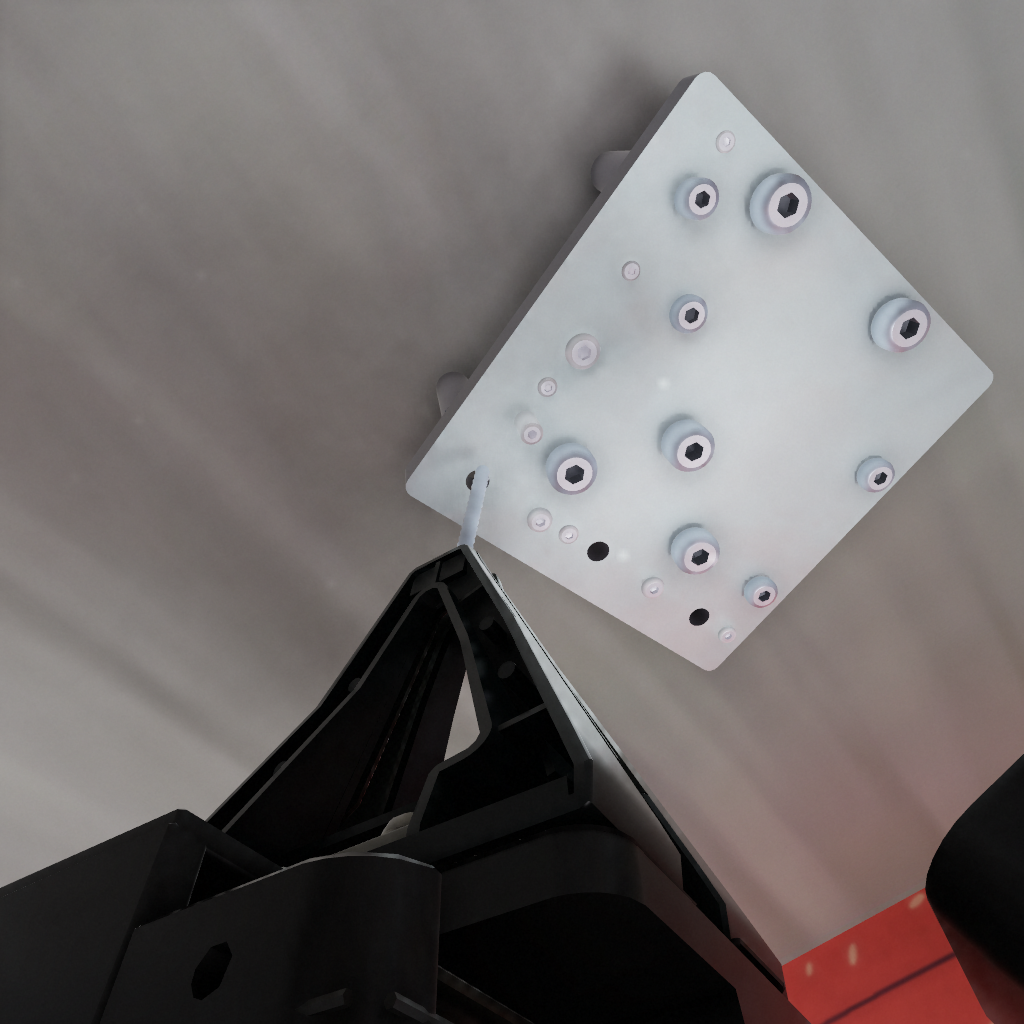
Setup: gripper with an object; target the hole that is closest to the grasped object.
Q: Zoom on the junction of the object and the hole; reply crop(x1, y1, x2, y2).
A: crop(340, 360, 540, 560)
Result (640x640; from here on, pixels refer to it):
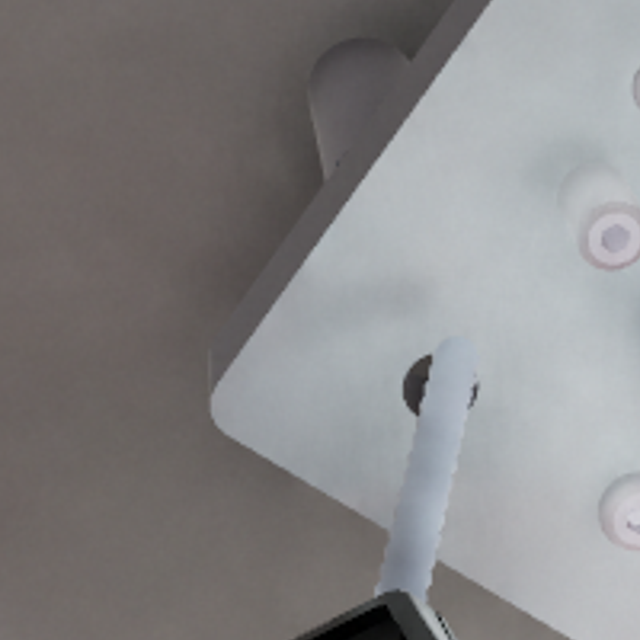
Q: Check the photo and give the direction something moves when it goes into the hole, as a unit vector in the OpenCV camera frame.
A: [-0.16, -0.44, 0.88]
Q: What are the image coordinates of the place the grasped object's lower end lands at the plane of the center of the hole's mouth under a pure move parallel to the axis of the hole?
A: (444, 309)
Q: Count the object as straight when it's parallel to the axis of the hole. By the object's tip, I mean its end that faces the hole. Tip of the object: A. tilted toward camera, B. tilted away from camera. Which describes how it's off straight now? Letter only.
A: A
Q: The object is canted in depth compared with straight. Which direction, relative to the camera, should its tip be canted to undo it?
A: Away from the camera
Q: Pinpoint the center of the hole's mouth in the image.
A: (440, 387)
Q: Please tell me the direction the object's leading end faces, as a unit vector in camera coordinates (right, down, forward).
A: [0.12, -0.67, 0.74]
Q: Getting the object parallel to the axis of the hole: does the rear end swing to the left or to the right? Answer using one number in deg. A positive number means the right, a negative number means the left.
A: 19
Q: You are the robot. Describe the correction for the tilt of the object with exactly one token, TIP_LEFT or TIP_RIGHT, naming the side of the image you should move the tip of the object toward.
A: TIP_LEFT
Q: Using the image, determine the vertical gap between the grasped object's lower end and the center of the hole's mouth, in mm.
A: 8.3 mm
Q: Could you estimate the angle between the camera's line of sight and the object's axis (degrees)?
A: 40°
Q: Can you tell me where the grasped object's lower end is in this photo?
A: (457, 352)
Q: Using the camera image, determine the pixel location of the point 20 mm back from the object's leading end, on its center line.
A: (414, 538)
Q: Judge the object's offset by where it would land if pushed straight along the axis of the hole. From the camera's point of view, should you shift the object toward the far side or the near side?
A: The far side
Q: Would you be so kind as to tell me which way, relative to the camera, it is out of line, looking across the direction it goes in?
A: Toward the camera
